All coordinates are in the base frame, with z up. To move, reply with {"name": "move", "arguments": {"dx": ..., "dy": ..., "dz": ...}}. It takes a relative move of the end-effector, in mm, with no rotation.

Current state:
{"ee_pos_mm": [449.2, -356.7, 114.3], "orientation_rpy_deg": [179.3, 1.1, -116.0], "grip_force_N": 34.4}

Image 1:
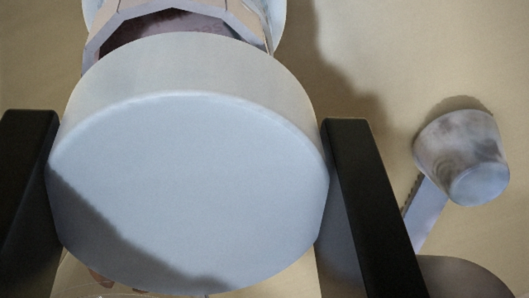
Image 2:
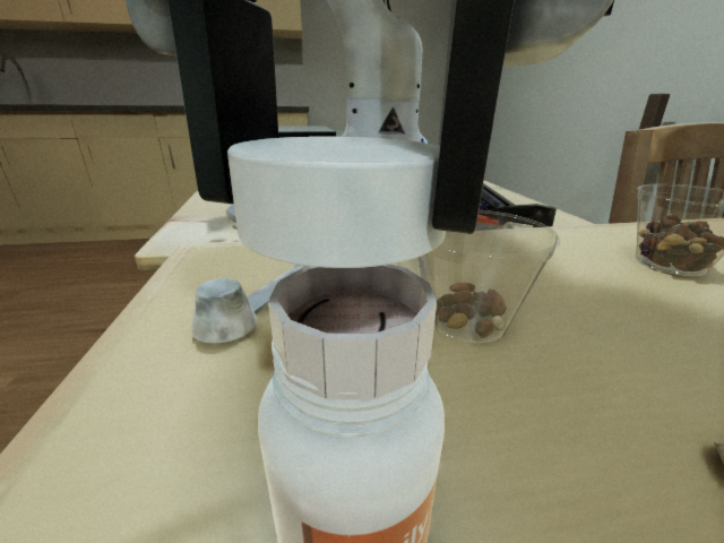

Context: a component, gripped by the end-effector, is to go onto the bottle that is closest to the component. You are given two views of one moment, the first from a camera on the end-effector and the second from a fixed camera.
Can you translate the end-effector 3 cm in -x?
{"name": "move", "arguments": {"dx": -30.0, "dy": 0.0, "dz": 0.0}}
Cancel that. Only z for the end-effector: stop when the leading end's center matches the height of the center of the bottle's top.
{"name": "move", "arguments": {"dx": 0.0, "dy": 0.0, "dz": -14.9}}
